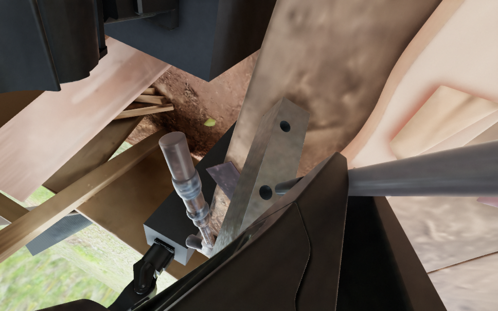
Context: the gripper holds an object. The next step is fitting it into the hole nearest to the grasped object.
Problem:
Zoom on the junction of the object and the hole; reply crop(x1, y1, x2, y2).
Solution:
crop(220, 150, 320, 250)
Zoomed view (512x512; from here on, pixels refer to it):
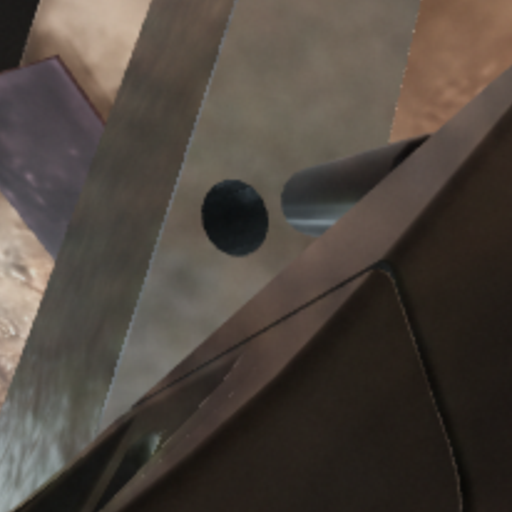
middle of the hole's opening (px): [235, 217]
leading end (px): [310, 201]
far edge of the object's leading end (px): [341, 192]
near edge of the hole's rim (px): [203, 228]
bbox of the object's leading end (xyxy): [278, 168, 342, 235]
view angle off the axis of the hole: 31.5 deg
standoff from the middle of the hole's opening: 13.1 mm
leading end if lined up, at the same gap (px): [287, 199]
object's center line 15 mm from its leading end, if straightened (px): [383, 178]
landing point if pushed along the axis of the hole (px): [257, 219]

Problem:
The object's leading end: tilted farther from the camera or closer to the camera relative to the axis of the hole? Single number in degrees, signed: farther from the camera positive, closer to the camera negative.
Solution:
20.4

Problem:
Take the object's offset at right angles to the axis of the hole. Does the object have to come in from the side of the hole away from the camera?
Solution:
Yes

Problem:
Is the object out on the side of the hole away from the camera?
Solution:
Yes

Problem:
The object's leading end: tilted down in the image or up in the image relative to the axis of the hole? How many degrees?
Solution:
up, 3.1 deg

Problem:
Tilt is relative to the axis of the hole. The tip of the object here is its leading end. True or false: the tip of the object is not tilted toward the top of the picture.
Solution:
False

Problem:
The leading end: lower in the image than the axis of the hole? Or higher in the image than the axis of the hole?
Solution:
lower

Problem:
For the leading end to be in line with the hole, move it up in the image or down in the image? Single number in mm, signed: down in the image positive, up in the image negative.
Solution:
-1.1
